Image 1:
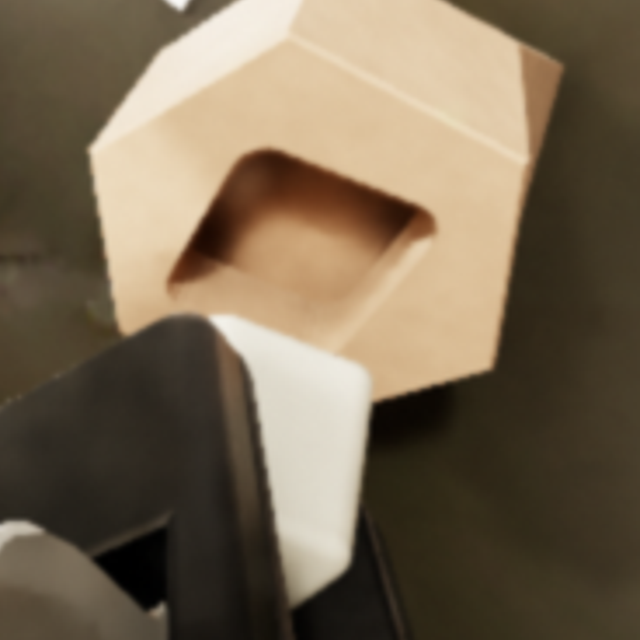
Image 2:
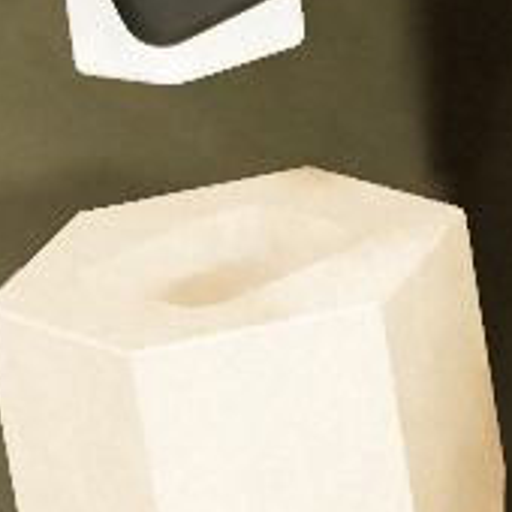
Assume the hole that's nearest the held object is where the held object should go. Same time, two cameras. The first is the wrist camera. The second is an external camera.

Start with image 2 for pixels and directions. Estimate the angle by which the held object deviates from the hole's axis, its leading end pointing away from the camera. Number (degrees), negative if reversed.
-4

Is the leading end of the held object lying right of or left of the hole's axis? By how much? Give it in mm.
right, 0.1 mm

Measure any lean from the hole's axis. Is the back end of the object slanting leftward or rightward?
It slants rightward.

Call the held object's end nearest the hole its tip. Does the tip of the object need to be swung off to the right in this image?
Yes.

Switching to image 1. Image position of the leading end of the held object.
(249, 394)

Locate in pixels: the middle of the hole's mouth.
(289, 261)

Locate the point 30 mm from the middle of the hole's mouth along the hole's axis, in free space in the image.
(225, 484)

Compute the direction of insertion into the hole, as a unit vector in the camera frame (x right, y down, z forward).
[0.33, -0.60, 0.73]

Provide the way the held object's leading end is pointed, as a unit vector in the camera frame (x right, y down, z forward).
[0.32, -0.66, 0.68]

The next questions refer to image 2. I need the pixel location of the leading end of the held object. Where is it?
(191, 58)

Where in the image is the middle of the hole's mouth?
(223, 255)

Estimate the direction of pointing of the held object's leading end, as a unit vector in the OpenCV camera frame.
[0.11, 0.96, 0.24]

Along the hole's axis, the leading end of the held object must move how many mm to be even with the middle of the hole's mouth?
20.0 mm

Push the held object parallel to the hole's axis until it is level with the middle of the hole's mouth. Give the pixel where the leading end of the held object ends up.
(224, 255)

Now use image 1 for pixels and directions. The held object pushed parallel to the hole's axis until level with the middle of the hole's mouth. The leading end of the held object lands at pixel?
(288, 261)
